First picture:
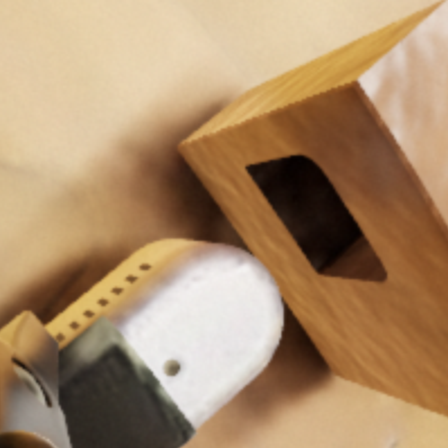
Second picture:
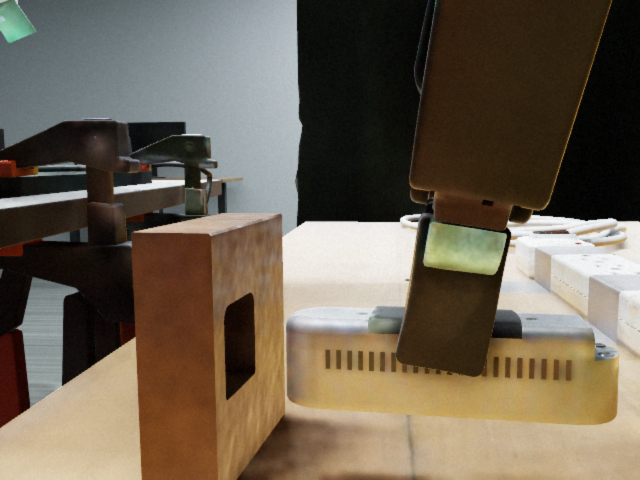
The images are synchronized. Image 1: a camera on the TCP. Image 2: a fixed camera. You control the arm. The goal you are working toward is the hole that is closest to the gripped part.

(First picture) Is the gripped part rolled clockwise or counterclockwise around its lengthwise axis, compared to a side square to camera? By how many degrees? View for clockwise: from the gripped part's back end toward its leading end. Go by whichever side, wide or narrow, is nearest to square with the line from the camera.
Clockwise, 19.4 degrees
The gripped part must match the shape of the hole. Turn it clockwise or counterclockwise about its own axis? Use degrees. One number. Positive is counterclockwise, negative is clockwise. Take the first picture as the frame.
+1.9
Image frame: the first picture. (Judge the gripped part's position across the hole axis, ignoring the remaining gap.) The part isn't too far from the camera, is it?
Yes, it is.
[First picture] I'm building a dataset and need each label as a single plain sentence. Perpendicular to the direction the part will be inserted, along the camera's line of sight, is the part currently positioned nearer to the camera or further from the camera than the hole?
It is positioned further from the camera.
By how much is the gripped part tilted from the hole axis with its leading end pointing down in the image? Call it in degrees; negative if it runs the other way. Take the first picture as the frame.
-1.2
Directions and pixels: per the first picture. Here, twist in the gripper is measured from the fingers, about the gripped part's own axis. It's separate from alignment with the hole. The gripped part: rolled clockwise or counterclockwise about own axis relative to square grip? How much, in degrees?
Clockwise, 2.6 degrees
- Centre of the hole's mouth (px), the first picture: [314, 220]
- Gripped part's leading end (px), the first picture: [244, 267]
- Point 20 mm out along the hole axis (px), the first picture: [229, 296]
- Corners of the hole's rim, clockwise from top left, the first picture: [242, 166], [310, 151], [395, 284], [317, 275]
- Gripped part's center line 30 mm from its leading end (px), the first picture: [107, 386]
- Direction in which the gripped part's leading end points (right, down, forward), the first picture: [0.77, -0.63, 0.10]
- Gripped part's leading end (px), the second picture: [287, 354]
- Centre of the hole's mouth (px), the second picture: [240, 342]
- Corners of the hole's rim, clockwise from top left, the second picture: [223, 308], [253, 289], [255, 372], [226, 402]
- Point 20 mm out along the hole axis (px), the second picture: [307, 346]
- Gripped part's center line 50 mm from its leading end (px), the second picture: [468, 362]
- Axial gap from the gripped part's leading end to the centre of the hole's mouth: 14 mm
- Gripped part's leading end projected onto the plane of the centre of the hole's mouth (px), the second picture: [239, 351]
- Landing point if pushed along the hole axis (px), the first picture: [304, 214]
